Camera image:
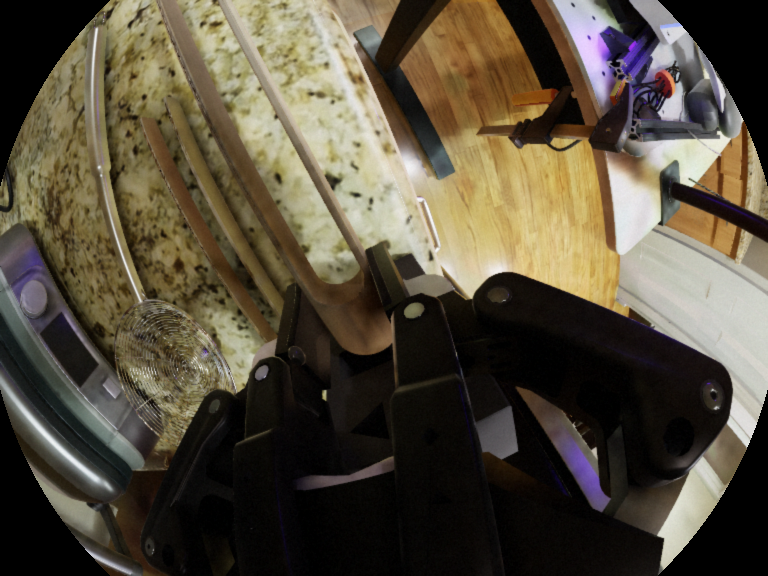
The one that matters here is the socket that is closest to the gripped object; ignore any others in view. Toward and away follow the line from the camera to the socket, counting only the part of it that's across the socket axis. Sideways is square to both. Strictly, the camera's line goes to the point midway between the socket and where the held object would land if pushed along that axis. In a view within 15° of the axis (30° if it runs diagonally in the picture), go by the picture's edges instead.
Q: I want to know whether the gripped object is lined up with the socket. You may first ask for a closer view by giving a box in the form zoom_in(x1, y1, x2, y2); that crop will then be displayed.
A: zoom_in(170, 120, 480, 430)
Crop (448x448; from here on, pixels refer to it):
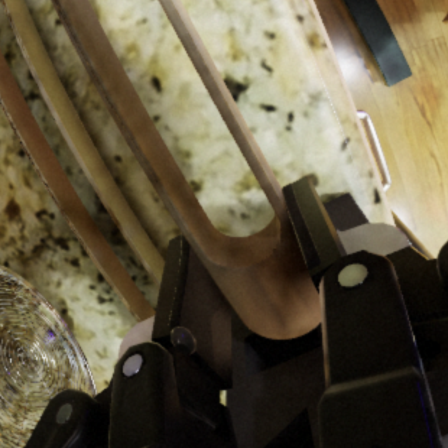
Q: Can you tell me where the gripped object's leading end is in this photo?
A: [299, 316]
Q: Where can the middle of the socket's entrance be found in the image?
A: [279, 341]
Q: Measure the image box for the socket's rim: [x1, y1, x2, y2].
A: [244, 306, 321, 378]
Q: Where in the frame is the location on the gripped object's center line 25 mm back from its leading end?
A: [259, 250]
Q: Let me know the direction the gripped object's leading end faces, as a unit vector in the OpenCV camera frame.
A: [0.42, 0.79, 0.45]
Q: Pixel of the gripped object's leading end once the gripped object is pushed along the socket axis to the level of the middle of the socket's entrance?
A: [310, 333]
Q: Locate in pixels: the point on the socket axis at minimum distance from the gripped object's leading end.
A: [268, 325]
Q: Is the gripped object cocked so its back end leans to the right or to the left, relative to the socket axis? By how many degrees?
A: 1° right
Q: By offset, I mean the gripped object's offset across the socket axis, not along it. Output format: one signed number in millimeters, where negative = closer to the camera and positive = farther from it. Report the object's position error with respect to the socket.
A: -5.3
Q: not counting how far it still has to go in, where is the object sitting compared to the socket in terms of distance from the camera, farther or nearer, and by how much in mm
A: nearer, 5.3 mm
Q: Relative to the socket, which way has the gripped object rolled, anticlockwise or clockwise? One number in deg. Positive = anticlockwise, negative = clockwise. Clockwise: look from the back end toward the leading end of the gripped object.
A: -1
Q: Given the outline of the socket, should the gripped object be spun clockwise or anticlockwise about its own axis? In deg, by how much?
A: 1° anticlockwise
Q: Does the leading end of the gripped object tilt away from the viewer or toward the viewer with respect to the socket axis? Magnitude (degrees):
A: 1° toward
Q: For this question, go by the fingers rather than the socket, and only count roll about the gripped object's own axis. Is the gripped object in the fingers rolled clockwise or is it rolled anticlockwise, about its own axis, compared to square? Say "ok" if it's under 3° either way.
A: ok
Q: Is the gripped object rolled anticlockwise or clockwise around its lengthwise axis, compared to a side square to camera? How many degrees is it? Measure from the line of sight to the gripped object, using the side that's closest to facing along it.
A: 13° clockwise
